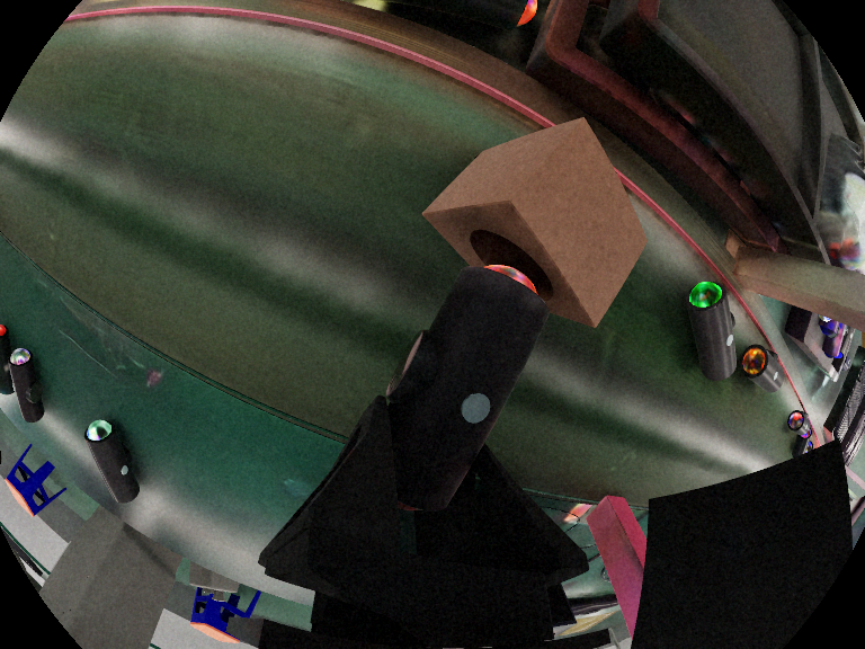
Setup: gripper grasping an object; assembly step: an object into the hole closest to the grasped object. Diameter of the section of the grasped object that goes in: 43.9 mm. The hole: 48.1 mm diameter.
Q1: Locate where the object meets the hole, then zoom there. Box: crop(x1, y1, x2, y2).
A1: crop(210, 140, 630, 560)
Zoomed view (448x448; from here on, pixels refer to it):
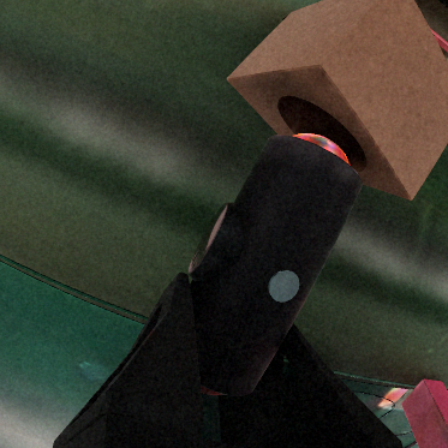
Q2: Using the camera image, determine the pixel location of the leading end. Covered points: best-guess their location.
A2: (325, 141)
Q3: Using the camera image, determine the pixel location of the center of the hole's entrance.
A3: (320, 135)
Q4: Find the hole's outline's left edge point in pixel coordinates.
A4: (277, 101)
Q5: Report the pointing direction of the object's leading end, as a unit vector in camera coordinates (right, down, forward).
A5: [0.47, -0.88, 0.10]
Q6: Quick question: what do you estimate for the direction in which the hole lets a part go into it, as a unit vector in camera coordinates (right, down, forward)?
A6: [0.64, -0.77, 0.07]
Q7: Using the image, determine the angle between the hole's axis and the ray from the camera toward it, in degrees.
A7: 69°
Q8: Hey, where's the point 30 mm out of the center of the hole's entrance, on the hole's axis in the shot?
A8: (278, 187)
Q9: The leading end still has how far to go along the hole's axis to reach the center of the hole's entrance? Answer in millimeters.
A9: 2 mm
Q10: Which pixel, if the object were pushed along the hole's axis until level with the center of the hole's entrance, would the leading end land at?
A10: (328, 137)
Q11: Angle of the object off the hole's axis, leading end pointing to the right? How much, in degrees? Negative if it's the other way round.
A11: -12
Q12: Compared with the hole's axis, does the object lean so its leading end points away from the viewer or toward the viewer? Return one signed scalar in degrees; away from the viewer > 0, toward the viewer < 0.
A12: +1
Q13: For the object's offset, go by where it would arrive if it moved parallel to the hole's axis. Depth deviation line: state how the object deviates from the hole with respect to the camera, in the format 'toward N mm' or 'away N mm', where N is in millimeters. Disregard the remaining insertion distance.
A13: toward 4 mm
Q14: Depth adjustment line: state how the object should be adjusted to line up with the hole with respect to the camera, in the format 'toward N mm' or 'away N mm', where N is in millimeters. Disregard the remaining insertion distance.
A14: away 4 mm
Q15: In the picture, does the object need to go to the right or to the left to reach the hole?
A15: It needs to go to the left.
